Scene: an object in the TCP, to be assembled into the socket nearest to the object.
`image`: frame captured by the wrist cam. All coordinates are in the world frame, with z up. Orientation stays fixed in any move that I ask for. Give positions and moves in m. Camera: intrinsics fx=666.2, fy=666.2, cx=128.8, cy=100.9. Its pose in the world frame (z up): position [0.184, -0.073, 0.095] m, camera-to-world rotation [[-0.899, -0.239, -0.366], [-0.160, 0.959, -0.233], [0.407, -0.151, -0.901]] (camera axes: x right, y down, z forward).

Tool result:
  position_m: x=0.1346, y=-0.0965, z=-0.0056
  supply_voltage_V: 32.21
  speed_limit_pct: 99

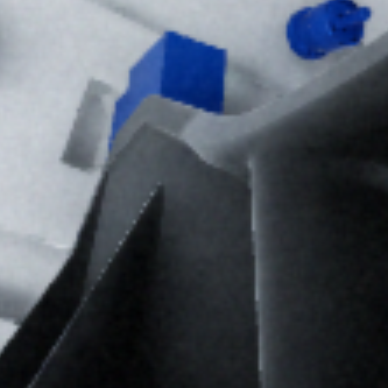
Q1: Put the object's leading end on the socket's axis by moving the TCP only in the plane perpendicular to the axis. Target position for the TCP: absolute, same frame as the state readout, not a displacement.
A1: x=0.1399, y=-0.0994, z=-0.0056
